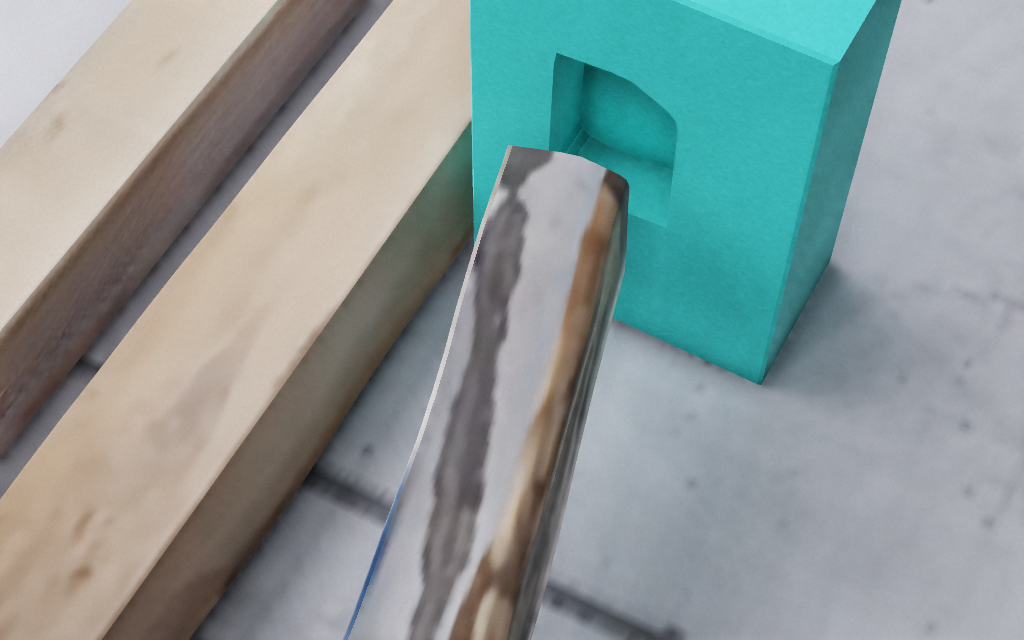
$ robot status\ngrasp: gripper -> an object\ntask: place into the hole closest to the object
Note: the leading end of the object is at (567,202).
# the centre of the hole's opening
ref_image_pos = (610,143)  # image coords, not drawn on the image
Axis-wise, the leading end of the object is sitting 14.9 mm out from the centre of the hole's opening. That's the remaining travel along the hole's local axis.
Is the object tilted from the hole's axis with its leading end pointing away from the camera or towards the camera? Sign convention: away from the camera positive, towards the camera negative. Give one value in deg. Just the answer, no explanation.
-2
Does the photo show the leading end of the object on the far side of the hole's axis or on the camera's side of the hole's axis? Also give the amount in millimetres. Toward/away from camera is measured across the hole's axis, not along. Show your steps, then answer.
Leading end at (567,202), hole at (610,143)
Gap along the axis ≈ 14.9 mm
Pushed straight in, it lands at (607,142)
Its miss has a component of 0.7 px away from the camera
Scale that way ≈ 3.28 px/mm
Offset = 0.7 / 3.28 = 0.2 mm
Answer: 0.2 mm to the far side
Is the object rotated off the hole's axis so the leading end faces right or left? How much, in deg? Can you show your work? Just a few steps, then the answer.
Leading end at (567,202)
50 mm back along its center line: (489,468)
If it were straight, that would be at (418,428)
The difference has a component of 81.6 px right
At about 6.35 px/mm, that's 81.6 / 6.35 = 12.9 mm
Its back end leans asin(12.9 / 50) = 15° that way, so its leading end points left
Answer: 15° left
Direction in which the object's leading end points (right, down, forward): [0.26, -0.87, 0.42]
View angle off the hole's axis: 55°
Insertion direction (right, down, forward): [0.48, -0.74, 0.47]
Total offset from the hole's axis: 0.6 mm
